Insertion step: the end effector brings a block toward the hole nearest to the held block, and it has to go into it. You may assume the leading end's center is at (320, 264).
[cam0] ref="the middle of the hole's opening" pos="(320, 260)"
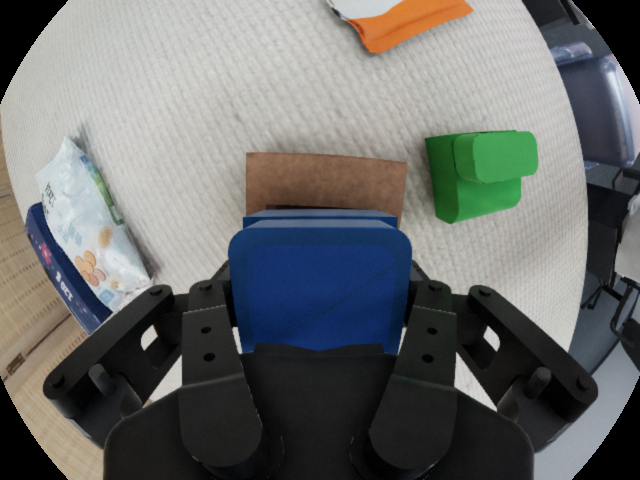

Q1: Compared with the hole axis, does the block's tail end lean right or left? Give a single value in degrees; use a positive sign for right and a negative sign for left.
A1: -1
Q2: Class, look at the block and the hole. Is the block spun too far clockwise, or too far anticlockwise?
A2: anticlockwise
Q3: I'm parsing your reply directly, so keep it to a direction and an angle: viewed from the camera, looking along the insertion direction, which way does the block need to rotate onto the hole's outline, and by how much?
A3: clockwise 3°
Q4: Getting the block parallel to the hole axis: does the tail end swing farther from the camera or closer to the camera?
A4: farther
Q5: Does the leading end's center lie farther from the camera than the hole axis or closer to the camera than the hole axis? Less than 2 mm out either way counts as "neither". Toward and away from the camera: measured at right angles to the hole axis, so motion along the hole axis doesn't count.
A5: neither
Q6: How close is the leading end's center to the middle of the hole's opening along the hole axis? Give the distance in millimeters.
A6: 7 mm
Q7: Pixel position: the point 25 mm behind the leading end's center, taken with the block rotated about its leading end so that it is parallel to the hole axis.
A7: (321, 287)
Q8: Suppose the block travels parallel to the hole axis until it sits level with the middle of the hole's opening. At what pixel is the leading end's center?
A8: (320, 259)
